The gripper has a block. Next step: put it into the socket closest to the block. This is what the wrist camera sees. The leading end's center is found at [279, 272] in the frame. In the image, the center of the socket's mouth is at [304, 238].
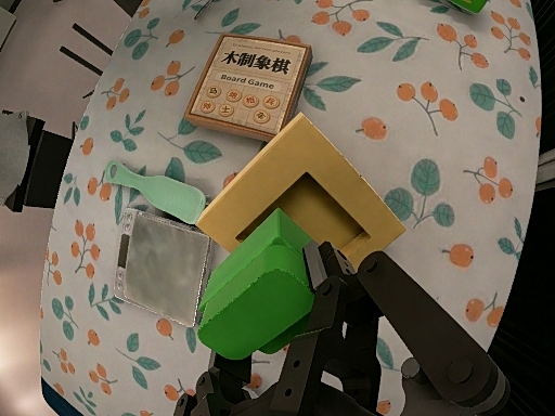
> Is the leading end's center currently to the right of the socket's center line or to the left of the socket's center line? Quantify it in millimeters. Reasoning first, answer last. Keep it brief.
Leading end at [279, 272], socket at [304, 238]
Gap along the axis ≈ 20.1 mm
Pushed straight in, it lands at [279, 254]
Its miss has a component of 25.6 px left
Scale that way ≈ 1.47 px/mm
Offset = 25.6 / 1.47 = 17.4 mm
=> 17.4 mm left
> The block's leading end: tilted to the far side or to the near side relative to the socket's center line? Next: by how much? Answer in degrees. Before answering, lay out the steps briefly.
Leading end at [279, 272]
50 mm back along its center line: [280, 326]
If it were straight, that would be at [279, 334]
The difference has a component of 7.3 px to the near side
At about 1.28 px/mm, that's 7.3 / 1.28 = 5.7 mm
Its back end leans asin(5.7 / 50) = 7° that way, so its leading end points to the far side
=> 7 degrees to the far side
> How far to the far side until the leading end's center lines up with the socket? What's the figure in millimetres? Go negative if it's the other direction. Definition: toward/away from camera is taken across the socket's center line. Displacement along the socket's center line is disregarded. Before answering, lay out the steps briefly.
Leading end at [279, 272], socket at [304, 238]
Gap along the axis ≈ 20.1 mm
Pushed straight in, it lands at [279, 254]
Its miss has a component of 15.0 px to the far side
Scale that way ≈ 1.23 px/mm
Offset = 15.0 / 1.23 = 12.2 mm
=> -12.2
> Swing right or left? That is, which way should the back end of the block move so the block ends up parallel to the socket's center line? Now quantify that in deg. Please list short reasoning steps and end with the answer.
Leading end at [279, 272]
50 mm back along its center line: [280, 326]
If it were straight, that would be at [279, 334]
The difference has a component of 2.0 px right
At about 2.05 px/mm, that's 2.0 / 2.05 = 1.0 mm
Its back end leans asin(1.0 / 50) = 1° that way, so its leading end points left
=> 1 degree left
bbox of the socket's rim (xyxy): [234, 171, 371, 290]
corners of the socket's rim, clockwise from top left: [234, 238], [306, 171], [371, 237], [302, 290]
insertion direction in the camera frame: [0.01, -0.43, 0.90]
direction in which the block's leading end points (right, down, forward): [0.00, -0.32, 0.95]
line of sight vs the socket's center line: 32 degrees
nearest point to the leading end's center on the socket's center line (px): [306, 255]
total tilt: 7 degrees
